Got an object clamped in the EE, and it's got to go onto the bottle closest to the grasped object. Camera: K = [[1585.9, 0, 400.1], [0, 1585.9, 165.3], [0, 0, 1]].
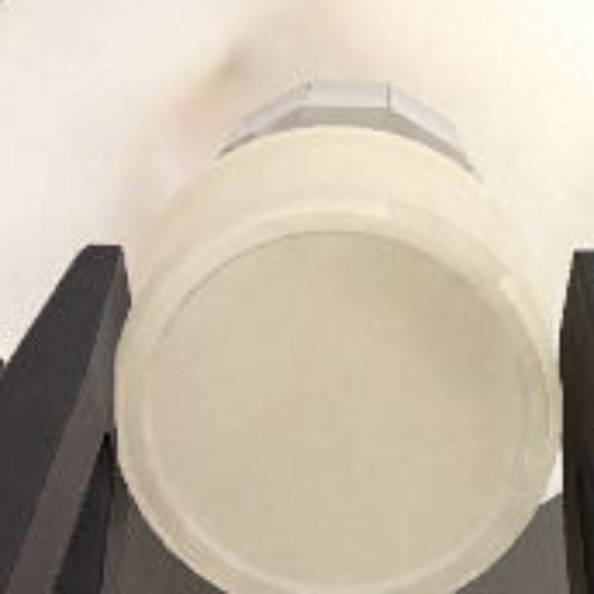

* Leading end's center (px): (339, 328)
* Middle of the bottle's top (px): (342, 263)
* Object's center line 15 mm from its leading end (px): (337, 378)
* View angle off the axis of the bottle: 13.2°
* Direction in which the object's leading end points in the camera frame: [-0.03, -0.19, 0.98]
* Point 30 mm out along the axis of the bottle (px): (337, 349)
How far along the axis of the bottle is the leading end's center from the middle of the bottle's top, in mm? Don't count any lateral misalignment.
Can't tell exactly when looking along the axis: roughly 3 to 19 mm. A side view would help.
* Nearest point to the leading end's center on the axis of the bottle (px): (341, 276)
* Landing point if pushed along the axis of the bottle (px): (340, 313)
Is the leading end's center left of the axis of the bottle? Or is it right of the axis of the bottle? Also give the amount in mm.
0 mm
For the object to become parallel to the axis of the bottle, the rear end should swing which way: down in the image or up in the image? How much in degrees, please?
1.1° up
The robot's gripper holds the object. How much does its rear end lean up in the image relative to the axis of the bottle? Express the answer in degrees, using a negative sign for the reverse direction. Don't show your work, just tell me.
-1.1
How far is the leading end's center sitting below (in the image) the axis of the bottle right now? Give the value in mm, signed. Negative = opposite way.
5
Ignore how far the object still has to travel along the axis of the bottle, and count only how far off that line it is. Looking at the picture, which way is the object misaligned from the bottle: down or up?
Down
